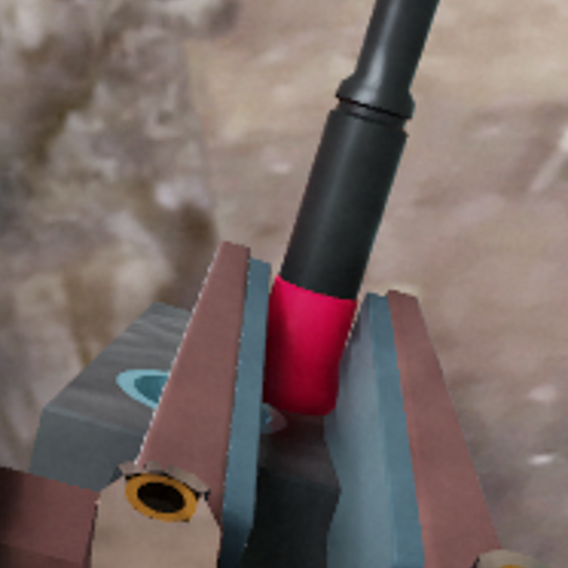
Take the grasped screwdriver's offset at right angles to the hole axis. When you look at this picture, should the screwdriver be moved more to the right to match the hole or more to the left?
left
